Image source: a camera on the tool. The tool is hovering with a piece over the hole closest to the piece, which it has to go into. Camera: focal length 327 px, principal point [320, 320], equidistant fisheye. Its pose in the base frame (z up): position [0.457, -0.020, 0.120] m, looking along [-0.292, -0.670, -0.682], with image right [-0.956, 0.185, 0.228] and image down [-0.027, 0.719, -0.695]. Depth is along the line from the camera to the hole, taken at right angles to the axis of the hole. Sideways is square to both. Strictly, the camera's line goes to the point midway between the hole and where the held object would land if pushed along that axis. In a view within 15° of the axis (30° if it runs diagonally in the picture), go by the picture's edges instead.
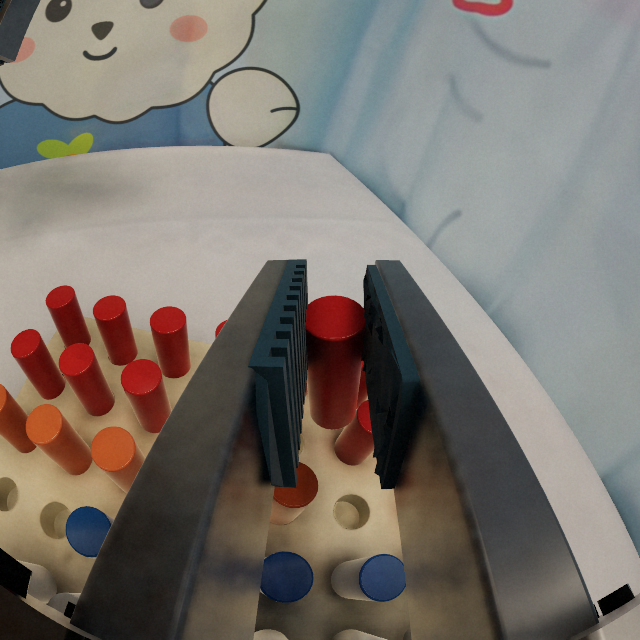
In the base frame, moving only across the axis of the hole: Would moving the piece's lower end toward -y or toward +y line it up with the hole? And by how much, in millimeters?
4.0 mm -y
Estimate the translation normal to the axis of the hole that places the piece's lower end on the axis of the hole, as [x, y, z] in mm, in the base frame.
[9.3, -4.0, 0.0]
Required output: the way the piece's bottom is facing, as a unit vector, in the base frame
[-0.24, 0.06, -0.97]
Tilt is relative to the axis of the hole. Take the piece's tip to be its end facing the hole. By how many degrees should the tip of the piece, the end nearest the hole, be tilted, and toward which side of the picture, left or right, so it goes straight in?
14° to the left
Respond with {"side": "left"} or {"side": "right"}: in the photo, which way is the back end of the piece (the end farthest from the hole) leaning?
{"side": "left"}
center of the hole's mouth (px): [286, 441]
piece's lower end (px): [332, 410]
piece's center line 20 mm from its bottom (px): [333, 371]
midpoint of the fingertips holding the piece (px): [333, 308]
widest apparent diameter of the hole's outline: 36 px
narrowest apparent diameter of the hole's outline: 32 px
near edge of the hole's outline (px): [279, 456]
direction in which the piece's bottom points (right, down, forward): [0.02, 0.72, 0.69]
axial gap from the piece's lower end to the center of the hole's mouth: 32.2 mm
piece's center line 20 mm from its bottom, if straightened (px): [352, 373]
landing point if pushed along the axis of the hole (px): [311, 449]
